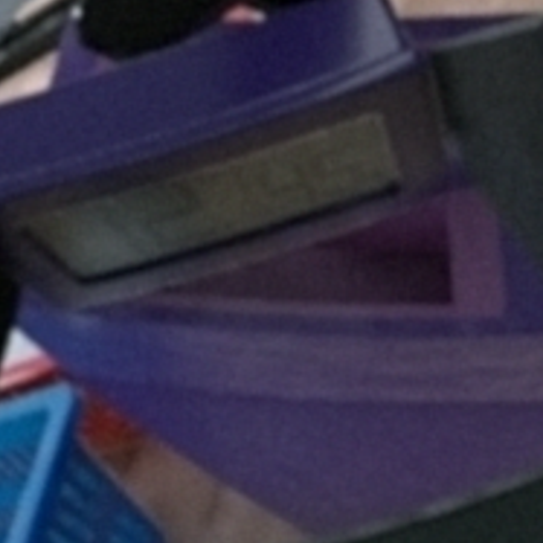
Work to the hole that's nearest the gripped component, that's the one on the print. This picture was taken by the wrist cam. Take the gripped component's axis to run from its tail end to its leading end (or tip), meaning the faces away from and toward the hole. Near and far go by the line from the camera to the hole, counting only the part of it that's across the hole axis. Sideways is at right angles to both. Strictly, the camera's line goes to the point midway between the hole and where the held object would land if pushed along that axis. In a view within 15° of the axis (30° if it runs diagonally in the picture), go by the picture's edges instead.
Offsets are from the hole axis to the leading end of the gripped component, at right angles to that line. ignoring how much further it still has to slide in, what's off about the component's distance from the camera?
it's too close
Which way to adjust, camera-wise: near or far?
Far.
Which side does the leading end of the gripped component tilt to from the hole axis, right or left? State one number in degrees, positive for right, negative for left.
4.5
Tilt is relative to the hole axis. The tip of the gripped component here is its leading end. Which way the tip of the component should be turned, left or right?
It should be turned to the left.
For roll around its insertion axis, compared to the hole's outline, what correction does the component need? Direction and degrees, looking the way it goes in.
Clockwise 20.2°
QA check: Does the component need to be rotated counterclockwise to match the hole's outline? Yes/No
No
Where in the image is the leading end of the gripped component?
[241, 216]
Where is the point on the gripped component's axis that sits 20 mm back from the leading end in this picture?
[197, 148]
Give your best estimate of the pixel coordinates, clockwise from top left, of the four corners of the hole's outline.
[95, 189], [457, 201], [455, 304], [71, 282]
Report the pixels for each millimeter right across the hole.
6.4
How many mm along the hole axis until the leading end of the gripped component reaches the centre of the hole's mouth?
19.1 mm
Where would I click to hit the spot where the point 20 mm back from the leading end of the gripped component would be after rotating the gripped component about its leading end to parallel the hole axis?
[209, 145]
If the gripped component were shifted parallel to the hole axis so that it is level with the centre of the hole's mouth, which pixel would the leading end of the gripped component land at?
[265, 267]
